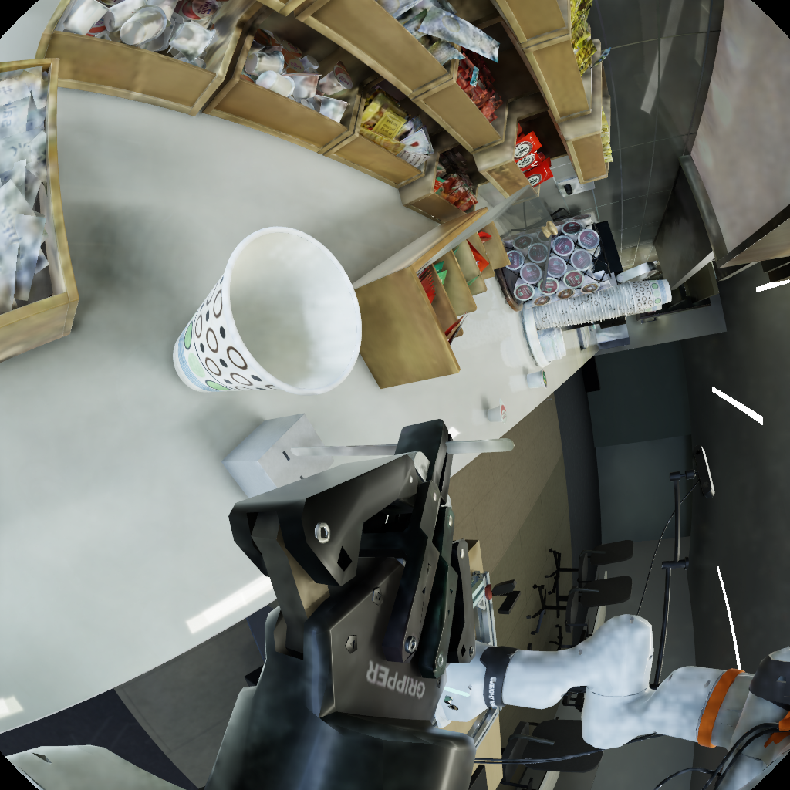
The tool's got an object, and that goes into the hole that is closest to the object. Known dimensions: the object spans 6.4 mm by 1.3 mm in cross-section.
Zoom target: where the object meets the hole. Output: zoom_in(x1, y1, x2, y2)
zoom_in(250, 400, 350, 500)
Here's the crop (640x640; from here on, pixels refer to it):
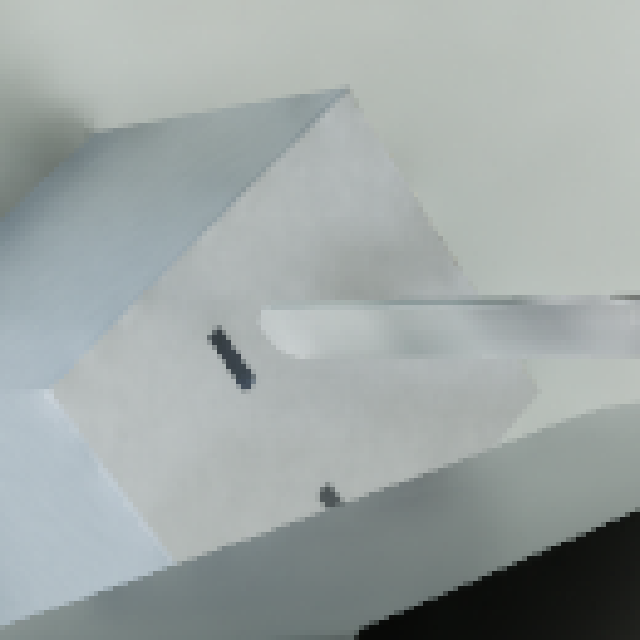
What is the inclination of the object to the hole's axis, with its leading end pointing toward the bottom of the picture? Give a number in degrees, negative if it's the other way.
-2
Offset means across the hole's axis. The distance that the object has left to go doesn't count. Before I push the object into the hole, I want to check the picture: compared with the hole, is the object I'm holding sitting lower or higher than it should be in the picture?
higher
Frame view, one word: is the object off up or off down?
up
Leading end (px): (267, 329)
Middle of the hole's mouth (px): (232, 359)
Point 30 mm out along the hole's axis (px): (425, 348)
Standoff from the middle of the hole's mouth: 5.9 mm
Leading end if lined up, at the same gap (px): (266, 357)
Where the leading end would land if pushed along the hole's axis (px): (232, 332)
